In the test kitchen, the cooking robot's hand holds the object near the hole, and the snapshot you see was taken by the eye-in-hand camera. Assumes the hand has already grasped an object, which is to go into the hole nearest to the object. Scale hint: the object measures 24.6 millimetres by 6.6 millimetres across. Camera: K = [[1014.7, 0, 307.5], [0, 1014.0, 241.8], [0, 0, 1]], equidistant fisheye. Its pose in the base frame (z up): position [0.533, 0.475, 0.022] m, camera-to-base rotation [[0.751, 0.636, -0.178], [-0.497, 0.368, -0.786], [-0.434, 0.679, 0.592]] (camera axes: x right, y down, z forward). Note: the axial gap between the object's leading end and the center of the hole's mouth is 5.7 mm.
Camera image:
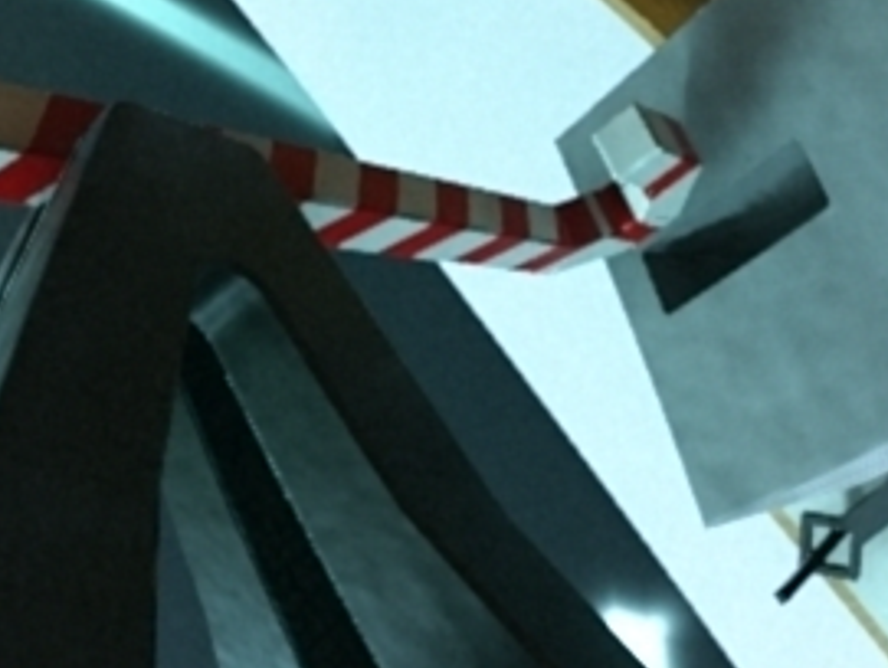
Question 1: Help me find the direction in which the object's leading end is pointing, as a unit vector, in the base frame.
[0.50, -0.86, 0.15]

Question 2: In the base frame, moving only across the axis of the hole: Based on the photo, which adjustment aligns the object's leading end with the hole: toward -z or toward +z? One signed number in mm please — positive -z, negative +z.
5

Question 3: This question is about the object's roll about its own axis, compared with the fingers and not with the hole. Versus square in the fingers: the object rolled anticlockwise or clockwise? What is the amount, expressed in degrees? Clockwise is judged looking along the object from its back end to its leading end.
Anticlockwise, 2°

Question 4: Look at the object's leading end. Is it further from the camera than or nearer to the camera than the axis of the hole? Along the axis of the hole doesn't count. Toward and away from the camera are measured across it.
Further

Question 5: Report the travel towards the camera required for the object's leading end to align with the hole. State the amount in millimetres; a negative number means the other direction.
9

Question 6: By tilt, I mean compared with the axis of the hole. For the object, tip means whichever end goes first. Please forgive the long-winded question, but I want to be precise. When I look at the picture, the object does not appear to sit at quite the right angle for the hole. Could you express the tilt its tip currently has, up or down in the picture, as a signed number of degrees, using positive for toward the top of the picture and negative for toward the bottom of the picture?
-4°

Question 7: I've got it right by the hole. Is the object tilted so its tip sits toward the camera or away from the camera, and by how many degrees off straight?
Tip away from the camera, 9°

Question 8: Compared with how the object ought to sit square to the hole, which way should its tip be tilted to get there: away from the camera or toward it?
Toward it

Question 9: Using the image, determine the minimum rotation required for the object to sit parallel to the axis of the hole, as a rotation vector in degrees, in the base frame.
[7, 5, 4]

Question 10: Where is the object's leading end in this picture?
[645, 209]

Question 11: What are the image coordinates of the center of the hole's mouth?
[730, 230]

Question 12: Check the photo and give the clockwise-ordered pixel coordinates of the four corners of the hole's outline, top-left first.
[639, 252], [796, 135], [832, 205], [666, 318]

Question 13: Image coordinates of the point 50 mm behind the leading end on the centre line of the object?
[369, 138]

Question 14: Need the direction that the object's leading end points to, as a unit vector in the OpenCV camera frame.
[0.73, 0.10, 0.67]

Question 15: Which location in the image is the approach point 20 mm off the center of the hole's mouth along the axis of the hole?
[631, 219]

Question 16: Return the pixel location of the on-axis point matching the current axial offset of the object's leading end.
[704, 227]

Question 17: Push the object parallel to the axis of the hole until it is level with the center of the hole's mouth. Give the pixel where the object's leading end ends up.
[672, 213]
